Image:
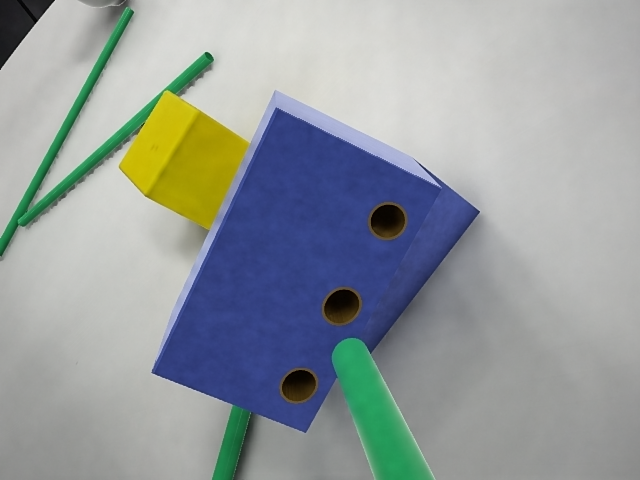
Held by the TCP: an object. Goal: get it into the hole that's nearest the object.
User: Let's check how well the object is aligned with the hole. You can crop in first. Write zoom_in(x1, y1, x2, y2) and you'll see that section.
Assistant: zoom_in(160, 220, 420, 480)
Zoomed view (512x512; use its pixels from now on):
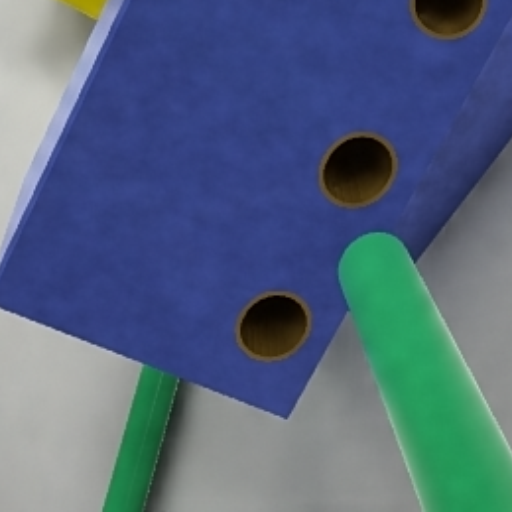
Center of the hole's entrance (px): [357, 170]
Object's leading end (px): [373, 267]
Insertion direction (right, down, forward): [-0.07, -0.31, 0.95]
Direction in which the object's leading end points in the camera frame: [-0.11, -0.21, 0.97]
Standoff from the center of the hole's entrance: 35.2 mm
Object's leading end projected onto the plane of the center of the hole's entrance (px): [346, 147]
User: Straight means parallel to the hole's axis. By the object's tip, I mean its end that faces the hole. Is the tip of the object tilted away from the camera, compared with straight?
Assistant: Yes
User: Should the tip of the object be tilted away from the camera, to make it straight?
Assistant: No
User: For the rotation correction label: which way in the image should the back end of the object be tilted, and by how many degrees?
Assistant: Left, 4°
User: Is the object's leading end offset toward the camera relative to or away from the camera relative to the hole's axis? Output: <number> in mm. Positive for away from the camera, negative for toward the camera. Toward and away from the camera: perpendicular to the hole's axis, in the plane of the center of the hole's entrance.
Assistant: -3.8
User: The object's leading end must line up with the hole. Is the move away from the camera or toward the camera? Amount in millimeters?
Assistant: Away, 3.8 mm
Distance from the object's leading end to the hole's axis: 3.9 mm
